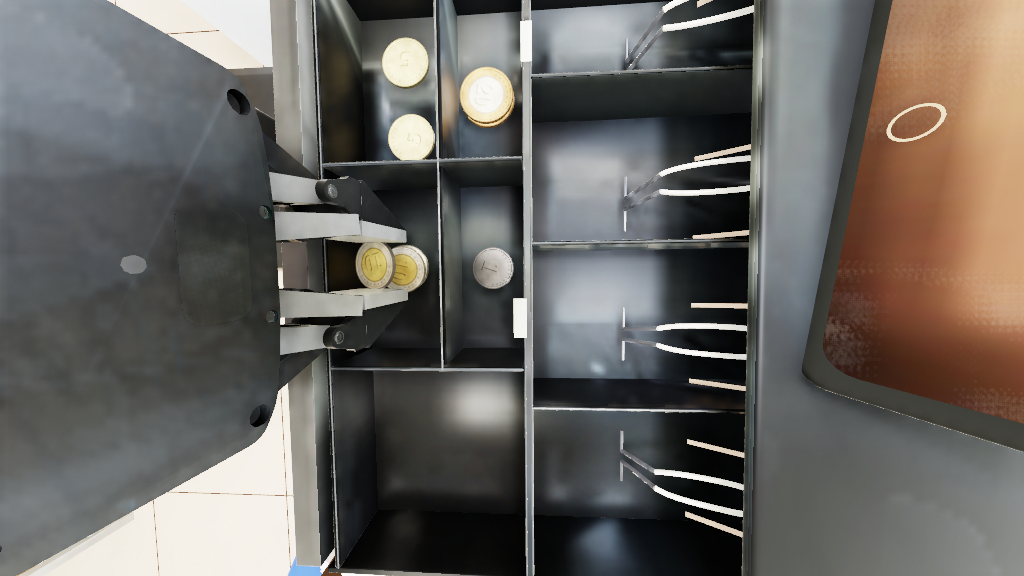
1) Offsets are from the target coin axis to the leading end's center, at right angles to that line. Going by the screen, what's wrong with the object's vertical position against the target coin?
It's high
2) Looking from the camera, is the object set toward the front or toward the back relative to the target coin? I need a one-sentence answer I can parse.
It is set toward the back.
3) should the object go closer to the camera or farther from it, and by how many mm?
closer to the camera, 8.9 mm
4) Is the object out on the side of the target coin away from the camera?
Yes
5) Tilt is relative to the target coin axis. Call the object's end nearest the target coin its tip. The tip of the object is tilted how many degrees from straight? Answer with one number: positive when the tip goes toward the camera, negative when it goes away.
+19°
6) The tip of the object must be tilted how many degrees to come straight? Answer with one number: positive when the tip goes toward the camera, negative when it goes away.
-19°
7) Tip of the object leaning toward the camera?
Yes
